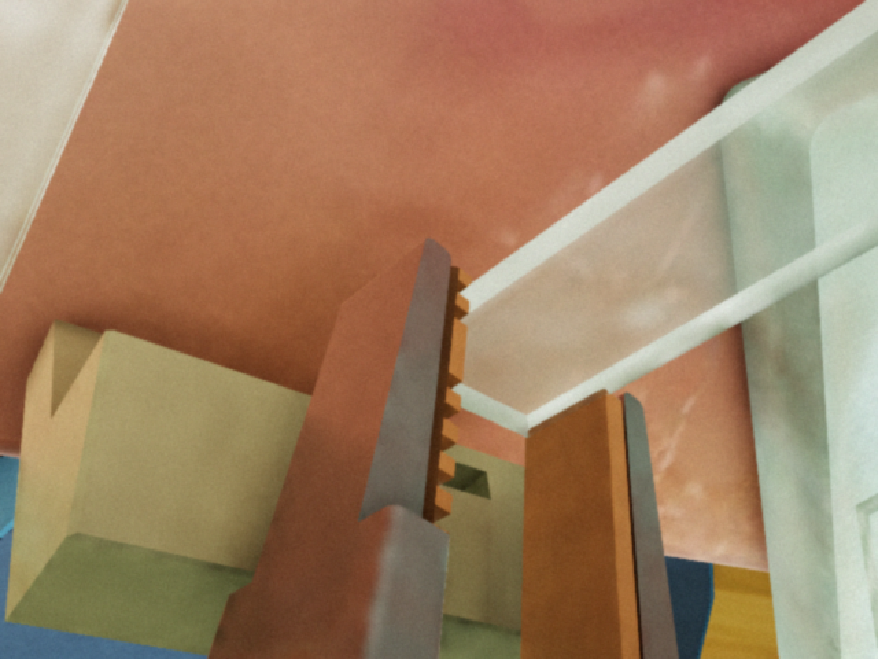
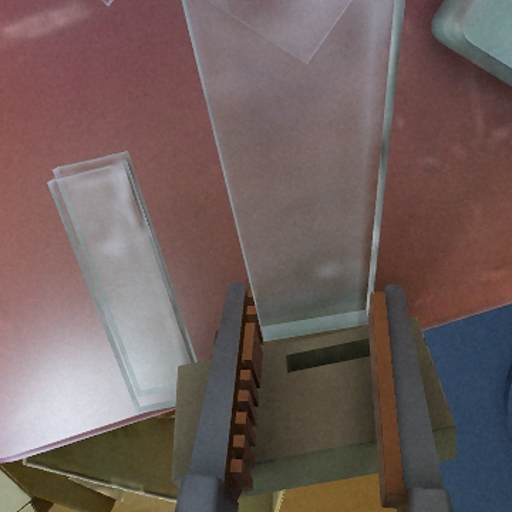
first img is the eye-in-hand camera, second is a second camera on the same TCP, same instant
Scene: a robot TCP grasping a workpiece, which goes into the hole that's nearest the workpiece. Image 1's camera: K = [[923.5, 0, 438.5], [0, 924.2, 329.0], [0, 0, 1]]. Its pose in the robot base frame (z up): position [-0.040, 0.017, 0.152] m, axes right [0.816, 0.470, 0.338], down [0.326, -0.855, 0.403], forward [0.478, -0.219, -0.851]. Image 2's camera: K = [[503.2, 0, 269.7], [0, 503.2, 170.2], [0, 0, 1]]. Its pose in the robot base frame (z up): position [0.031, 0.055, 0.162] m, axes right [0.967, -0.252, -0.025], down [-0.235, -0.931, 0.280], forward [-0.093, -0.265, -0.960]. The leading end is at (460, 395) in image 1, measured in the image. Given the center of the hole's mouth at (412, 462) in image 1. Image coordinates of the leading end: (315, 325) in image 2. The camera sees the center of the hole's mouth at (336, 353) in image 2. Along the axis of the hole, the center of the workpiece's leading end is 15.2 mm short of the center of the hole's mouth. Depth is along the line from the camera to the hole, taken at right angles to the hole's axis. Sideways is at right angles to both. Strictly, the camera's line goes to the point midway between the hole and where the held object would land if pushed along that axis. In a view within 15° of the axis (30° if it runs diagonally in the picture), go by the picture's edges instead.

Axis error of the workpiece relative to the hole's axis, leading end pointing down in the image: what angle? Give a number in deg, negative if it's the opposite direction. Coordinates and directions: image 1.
-9
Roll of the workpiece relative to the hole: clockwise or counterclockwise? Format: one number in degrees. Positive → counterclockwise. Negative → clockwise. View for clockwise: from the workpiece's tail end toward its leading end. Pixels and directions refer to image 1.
+1
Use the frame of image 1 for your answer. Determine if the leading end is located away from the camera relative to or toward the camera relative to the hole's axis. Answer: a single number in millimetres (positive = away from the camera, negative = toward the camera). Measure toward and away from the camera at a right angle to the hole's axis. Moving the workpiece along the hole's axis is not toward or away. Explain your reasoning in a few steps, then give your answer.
Image 1: leading end at (460, 395), hole at (412, 462)
Image 2: leading end at (315, 325), hole at (336, 353)
Let g be the gap along the axis, d the offset away from image 1's camera, and s the offset downward in image 1
s ≈ -2.1 mm
In image 1 it looks 10.3 mm out along the axis: 0.75 g + 0.66 d + 0.01 s = 10.3
In image 2 it looks -2.7 mm across the axis (right is positive): 0.73 d + 0.69 s = -2.7
Solving: g = 15.3 mm, d = -1.7 mm
Final answer: -1.7
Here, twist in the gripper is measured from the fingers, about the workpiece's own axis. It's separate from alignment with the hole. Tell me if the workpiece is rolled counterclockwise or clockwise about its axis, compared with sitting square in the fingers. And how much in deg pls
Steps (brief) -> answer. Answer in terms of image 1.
Across its leading end, its midline runs from (459, 382) to (461, 407)
Square in the fingers, that would run from (461, 383) to (459, 406)
So it's rolled about 11° counterclockwise
Final answer: counterclockwise, 11 degrees
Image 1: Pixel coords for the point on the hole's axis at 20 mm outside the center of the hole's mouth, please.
(499, 380)
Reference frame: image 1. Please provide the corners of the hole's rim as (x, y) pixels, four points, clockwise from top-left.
(328, 421), (486, 471), (491, 499), (329, 450)
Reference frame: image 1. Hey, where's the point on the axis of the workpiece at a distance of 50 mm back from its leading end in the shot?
(812, 172)
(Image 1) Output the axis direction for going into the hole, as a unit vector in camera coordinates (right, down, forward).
[-0.57, 0.60, 0.56]
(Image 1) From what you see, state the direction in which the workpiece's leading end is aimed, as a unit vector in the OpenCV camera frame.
[-0.68, 0.48, 0.56]
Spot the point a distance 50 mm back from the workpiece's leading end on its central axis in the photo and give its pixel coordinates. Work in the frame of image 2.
(305, 190)
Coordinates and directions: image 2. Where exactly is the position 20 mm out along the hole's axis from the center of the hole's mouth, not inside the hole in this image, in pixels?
(323, 312)
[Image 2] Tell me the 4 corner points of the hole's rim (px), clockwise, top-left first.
(285, 355), (384, 334), (389, 352), (287, 372)
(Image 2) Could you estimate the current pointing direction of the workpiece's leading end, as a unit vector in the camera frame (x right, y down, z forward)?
[0.10, 0.68, 0.73]
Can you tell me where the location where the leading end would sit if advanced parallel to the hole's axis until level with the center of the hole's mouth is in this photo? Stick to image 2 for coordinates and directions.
(326, 355)
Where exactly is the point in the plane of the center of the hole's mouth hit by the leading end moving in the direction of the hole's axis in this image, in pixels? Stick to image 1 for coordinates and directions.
(396, 456)
